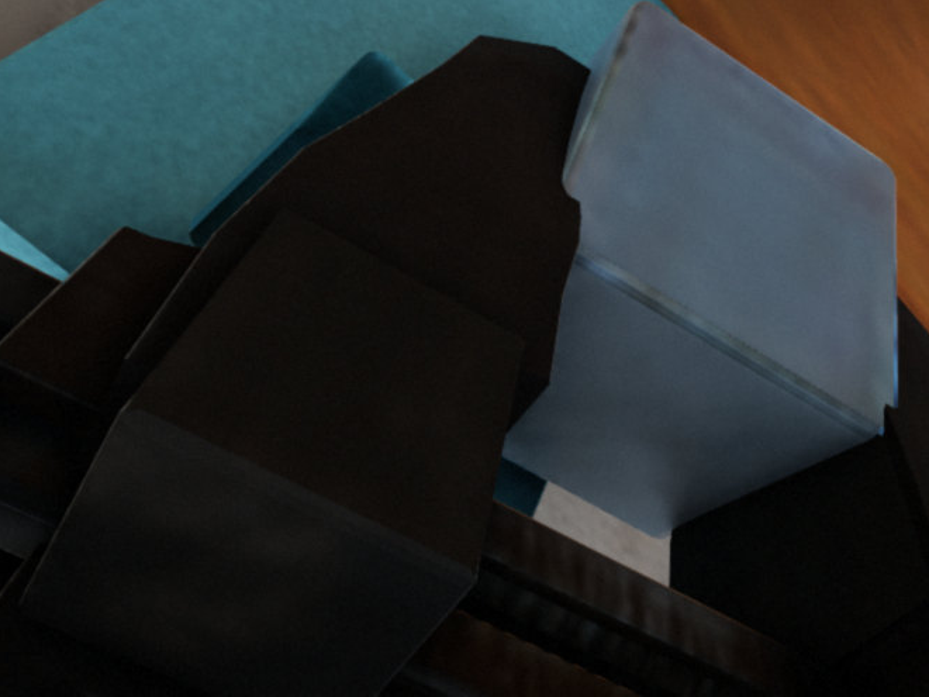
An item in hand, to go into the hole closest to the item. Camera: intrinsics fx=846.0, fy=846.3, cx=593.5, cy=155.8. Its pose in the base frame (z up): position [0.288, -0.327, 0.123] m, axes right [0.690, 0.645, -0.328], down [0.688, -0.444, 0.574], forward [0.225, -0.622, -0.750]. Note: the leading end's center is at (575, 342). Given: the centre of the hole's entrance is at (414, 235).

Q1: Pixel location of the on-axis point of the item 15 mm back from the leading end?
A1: (655, 276)
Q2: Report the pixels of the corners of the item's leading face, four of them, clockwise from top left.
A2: (499, 169), (714, 302), (666, 549), (385, 397)
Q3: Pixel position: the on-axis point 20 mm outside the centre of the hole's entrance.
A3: (534, 145)
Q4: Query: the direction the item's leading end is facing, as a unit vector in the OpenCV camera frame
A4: [-0.50, 0.54, 0.68]
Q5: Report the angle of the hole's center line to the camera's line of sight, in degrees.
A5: 39
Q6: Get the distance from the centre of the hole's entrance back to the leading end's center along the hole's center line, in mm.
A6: 4
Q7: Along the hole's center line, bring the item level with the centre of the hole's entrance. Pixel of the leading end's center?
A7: (548, 355)
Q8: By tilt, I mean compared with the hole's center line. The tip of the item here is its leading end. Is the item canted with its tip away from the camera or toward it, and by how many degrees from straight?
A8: Tip away from the camera, 6°
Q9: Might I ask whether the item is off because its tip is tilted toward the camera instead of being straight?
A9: No
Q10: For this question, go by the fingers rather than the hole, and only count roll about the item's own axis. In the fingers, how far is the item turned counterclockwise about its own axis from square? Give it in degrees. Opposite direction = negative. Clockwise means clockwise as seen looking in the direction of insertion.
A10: -1
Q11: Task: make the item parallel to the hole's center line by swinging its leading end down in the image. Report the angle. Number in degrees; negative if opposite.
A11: -9
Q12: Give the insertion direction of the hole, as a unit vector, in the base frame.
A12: [0.00, -1.00, 0.00]
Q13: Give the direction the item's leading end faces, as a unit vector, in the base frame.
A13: [0.18, -0.98, -0.03]
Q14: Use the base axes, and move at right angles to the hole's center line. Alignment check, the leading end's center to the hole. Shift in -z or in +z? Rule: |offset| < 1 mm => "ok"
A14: ok
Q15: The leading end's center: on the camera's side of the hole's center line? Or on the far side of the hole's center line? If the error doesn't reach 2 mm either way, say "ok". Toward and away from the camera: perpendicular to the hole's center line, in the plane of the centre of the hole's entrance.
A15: far side
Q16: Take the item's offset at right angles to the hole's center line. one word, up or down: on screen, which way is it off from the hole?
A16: down
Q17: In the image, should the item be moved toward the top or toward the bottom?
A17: Top
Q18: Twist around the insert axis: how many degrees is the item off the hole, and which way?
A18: 6°, counterclockwise
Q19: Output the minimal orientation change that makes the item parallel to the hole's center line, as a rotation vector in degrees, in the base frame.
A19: [-2, 0, -11]
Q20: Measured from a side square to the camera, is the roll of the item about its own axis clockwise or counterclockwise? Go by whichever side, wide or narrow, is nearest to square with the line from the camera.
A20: counterclockwise
